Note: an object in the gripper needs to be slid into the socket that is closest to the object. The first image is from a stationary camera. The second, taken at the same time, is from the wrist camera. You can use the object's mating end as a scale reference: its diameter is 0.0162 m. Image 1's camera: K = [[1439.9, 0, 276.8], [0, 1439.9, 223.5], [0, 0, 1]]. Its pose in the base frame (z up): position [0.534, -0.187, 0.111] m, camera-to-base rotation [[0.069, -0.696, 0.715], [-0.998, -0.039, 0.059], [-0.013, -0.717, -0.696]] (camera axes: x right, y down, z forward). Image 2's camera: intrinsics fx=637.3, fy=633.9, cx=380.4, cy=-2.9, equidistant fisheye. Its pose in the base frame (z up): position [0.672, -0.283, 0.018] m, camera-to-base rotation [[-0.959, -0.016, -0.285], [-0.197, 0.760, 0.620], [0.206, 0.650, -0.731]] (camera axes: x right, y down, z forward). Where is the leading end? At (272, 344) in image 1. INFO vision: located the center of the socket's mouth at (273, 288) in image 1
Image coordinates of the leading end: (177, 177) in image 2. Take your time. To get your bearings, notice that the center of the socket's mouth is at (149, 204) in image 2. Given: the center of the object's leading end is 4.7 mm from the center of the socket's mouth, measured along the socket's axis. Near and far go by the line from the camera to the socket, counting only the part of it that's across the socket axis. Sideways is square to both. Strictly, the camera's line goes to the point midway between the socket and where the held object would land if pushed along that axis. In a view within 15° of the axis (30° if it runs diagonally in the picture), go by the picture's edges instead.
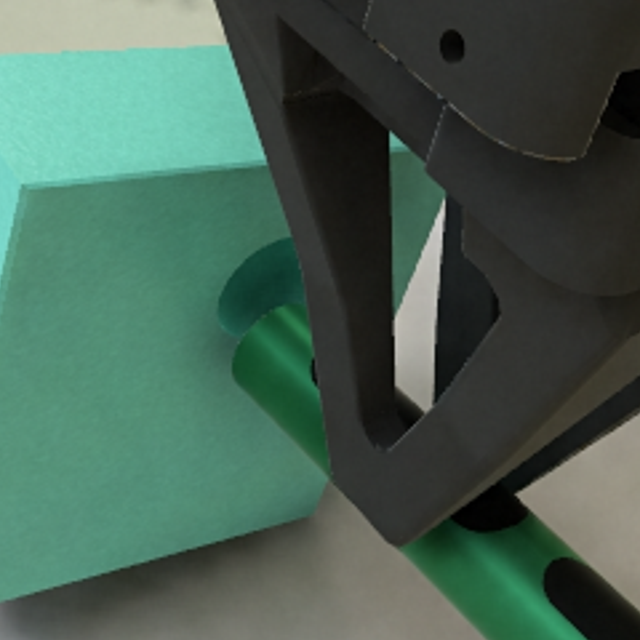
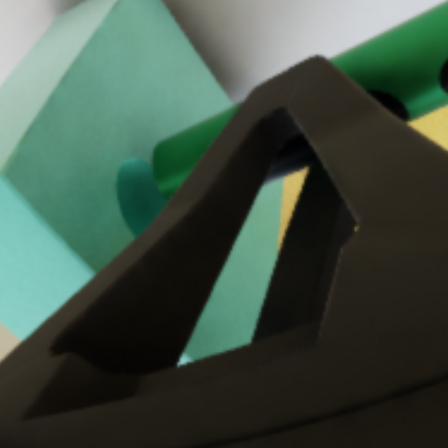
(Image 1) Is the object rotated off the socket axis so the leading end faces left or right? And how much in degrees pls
6° left
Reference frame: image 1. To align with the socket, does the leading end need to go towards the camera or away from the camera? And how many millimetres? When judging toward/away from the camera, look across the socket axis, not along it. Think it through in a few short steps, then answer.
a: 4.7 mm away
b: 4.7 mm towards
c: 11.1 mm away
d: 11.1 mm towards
Image 1: leading end at (272, 344), socket at (273, 288)
Image 2: leading end at (177, 177), socket at (149, 204)
Let g be the gap along the axis, d the offset away from image 1's camera, and s the offset to the right in image 1
s ≈ -5.5 mm
In image 1 it looks 6.4 mm out along the axis: 0.8 g + 0.59 d + 0.01 s = 6.4
In image 2 it looks -3.2 mm across the axis (down is positive): -0.97 d - 0.24 s = -3.2
Solving: g = 4.6 mm, d = 4.7 mm
Final answer: b
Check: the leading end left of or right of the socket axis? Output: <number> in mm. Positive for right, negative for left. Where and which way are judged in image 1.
-5.5
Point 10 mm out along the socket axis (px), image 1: (308, 330)
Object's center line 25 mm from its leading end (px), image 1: (377, 446)
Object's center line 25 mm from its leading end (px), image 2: (277, 132)
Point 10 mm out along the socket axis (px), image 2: (189, 189)
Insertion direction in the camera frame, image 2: [-0.90, 0.42, 0.12]
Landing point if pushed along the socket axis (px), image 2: (159, 184)
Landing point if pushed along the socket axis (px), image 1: (256, 324)
